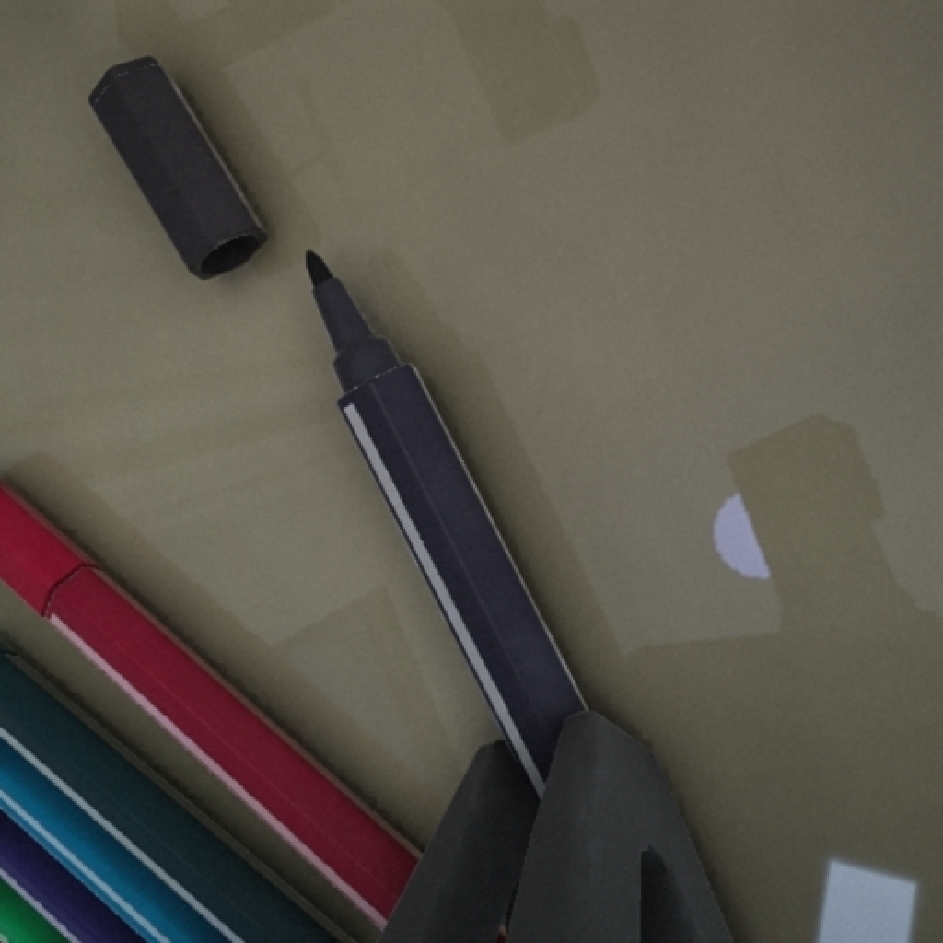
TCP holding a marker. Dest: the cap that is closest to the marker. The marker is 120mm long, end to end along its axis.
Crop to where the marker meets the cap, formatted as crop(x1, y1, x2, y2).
crop(120, 0, 680, 560)
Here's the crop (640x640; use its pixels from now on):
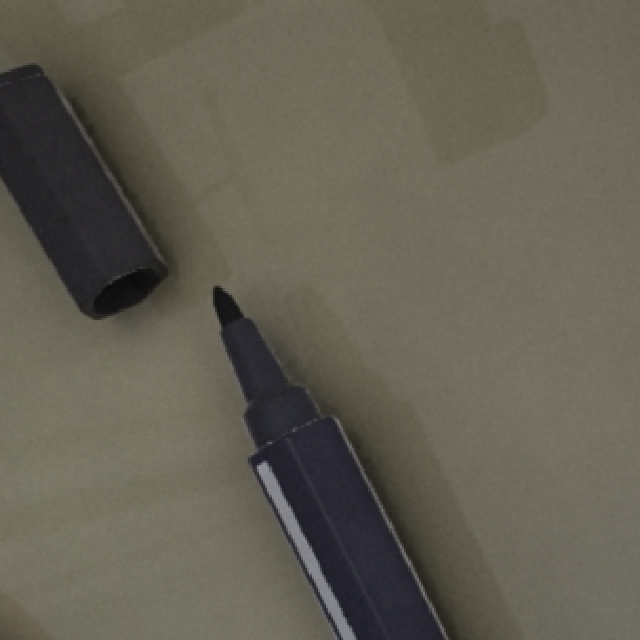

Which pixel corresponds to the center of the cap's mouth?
(125, 291)

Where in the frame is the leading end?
(214, 285)

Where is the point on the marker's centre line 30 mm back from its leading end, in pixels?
(346, 545)

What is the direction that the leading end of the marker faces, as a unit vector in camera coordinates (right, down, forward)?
[-0.45, -0.89, 0.01]

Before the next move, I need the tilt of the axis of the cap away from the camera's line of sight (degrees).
69°

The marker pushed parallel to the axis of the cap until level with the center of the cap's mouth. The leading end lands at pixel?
(177, 224)

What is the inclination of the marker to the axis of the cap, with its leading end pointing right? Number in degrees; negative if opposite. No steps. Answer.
+4

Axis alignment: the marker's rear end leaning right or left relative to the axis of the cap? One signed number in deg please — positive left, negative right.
+4

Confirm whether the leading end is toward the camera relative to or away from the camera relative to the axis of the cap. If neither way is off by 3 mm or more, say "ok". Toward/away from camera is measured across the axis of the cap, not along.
Toward

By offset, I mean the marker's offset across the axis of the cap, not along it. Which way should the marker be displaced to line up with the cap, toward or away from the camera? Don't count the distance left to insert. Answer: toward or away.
away

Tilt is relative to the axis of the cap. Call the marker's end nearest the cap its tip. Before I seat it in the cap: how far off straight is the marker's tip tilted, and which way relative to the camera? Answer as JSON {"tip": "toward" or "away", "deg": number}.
{"tip": "toward", "deg": 5}

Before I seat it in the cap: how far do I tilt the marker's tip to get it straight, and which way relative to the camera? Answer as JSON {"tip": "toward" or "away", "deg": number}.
{"tip": "away", "deg": 5}

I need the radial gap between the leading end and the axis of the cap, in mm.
12 mm
